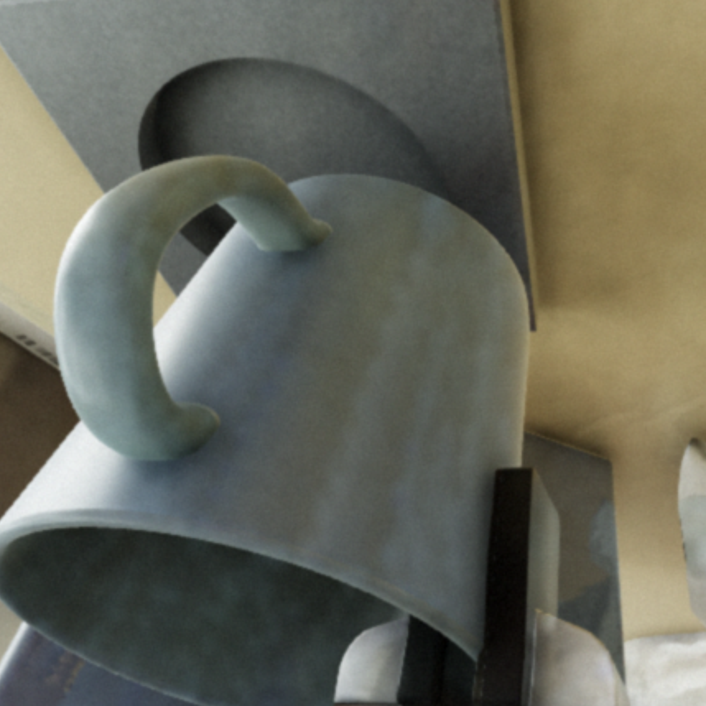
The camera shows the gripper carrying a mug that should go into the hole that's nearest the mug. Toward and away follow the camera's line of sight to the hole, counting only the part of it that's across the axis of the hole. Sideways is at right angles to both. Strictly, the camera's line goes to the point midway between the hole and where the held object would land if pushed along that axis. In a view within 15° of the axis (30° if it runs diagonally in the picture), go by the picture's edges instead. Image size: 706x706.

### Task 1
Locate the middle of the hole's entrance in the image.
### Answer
x=296, y=200
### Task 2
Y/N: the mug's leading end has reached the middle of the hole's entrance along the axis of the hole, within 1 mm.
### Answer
no
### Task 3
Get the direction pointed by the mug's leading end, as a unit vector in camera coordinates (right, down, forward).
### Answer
[0.17, -0.70, 0.69]
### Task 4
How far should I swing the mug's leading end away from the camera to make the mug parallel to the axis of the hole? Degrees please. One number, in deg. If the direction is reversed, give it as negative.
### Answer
-5
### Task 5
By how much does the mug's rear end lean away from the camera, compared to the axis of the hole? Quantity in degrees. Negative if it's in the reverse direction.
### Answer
-5
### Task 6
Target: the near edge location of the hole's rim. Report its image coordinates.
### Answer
x=328, y=73
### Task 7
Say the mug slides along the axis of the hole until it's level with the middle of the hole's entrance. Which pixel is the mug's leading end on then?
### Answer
x=397, y=232
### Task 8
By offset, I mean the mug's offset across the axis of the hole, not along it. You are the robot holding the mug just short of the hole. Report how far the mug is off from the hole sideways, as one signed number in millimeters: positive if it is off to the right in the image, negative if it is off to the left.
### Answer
+28.8 mm
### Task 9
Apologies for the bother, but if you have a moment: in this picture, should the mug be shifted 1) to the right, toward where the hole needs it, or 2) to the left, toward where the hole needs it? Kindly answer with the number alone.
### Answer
2
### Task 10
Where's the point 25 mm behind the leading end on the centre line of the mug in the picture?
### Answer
x=351, y=374
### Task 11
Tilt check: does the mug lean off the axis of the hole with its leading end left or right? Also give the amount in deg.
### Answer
4° right
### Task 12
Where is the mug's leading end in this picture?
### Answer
x=378, y=302
